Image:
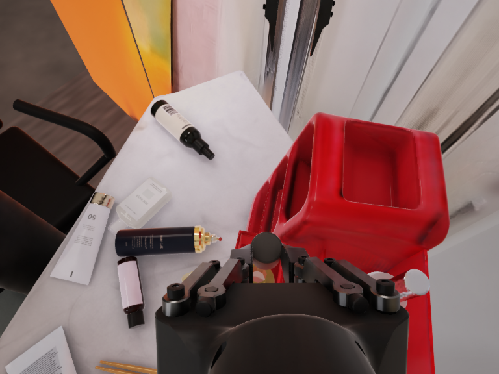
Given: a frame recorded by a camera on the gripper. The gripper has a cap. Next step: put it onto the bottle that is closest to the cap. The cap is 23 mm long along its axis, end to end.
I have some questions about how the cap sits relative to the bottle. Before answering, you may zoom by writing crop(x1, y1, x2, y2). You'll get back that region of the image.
crop(210, 220, 310, 320)
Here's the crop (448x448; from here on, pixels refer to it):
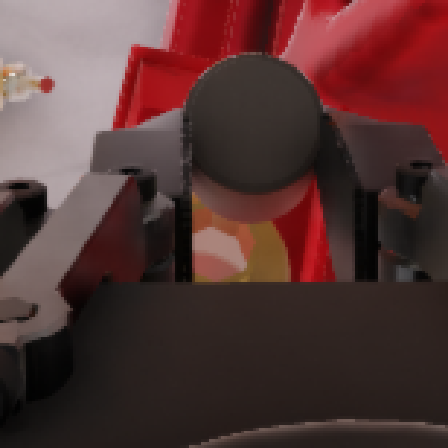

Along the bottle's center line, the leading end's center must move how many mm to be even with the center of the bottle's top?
Hard to tell from nearly end-on: probably 22 to 51 mm. A side view would help.
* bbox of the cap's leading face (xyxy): [182, 93, 315, 225]
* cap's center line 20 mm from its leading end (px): x=253, y=126
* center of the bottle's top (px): x=215, y=242

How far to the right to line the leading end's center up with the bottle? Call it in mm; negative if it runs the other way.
-3.6

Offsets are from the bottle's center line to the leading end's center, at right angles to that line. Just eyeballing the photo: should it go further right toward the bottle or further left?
It should go further left.
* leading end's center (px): x=249, y=157
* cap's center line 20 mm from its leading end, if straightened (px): x=259, y=122

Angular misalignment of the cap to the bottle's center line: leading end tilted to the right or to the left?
right
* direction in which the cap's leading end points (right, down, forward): [0.01, 0.44, 0.90]
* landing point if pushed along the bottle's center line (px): x=234, y=210

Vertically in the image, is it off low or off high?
High
